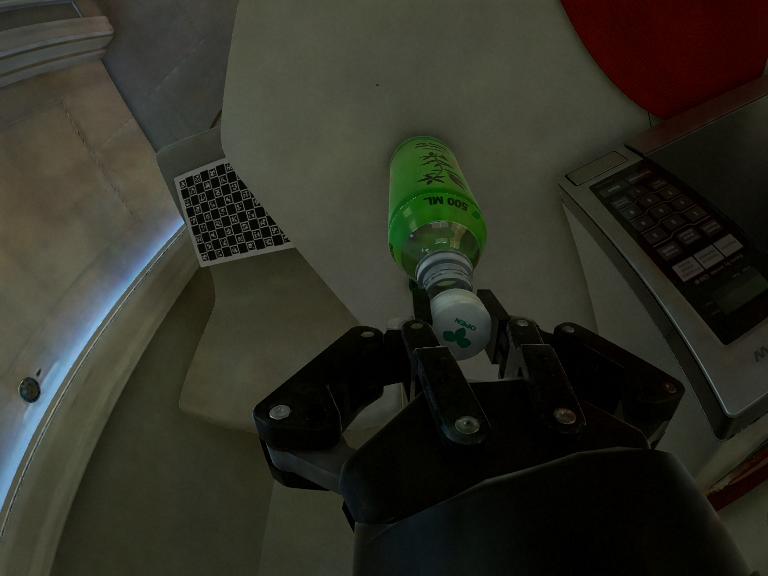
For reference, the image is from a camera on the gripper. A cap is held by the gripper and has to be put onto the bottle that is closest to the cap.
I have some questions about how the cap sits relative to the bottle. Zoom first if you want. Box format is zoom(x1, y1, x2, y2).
zoom(370, 250, 500, 380)
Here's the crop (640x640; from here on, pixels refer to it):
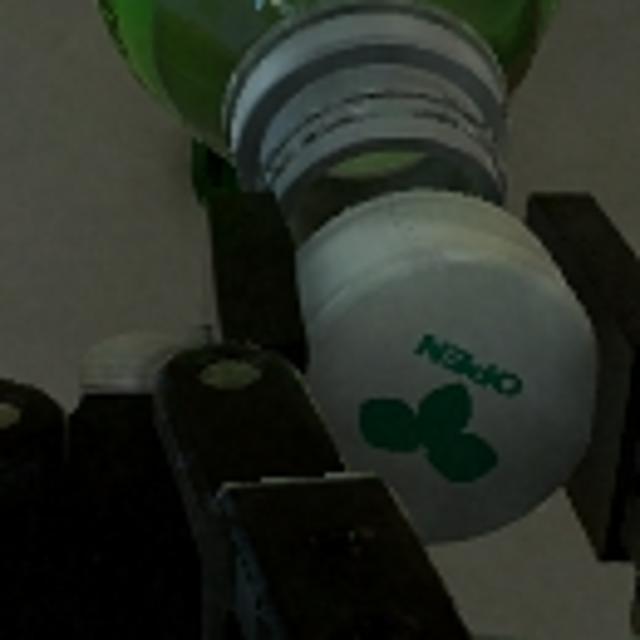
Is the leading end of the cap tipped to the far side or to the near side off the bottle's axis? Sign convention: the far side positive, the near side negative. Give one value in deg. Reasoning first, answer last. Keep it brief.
If it were straight, the cap would be seen about 45° from end-on
It's seen about 25° from end-on
Its tail end leans 45 - 25 = 20° to the near side, so its leading end points to the far side
So: 20
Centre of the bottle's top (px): [388, 231]
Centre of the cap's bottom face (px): [415, 330]
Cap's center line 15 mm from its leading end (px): [442, 396]
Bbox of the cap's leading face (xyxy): [263, 185, 562, 466]
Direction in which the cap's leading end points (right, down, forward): [0.03, -0.31, 0.95]
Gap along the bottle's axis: 15.0 mm
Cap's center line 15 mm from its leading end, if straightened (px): [434, 445]
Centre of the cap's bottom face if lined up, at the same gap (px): [405, 332]
